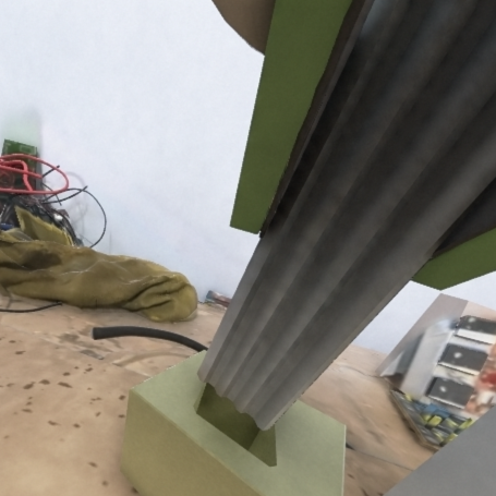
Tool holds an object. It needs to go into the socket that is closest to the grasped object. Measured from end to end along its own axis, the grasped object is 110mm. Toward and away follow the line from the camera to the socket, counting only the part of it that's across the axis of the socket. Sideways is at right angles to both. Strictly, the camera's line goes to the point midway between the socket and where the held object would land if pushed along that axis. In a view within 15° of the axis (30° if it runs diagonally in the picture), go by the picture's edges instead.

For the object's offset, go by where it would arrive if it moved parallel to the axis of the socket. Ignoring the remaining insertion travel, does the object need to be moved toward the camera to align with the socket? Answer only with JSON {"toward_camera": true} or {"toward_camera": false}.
{"toward_camera": true}
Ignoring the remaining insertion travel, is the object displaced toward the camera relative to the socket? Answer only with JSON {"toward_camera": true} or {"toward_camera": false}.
{"toward_camera": false}
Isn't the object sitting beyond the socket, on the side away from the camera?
Yes
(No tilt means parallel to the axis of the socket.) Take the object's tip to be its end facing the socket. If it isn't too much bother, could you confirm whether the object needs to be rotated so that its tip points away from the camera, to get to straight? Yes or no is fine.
No
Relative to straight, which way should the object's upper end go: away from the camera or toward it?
Its upper end should go away from the camera.
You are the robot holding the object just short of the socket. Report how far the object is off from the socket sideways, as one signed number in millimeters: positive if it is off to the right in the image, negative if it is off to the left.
-4 mm
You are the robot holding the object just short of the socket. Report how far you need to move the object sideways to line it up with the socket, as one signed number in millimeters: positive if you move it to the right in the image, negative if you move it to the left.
+4 mm
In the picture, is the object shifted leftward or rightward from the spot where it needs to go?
It's shifted leftward.
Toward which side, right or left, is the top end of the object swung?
right
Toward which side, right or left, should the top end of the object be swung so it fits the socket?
left
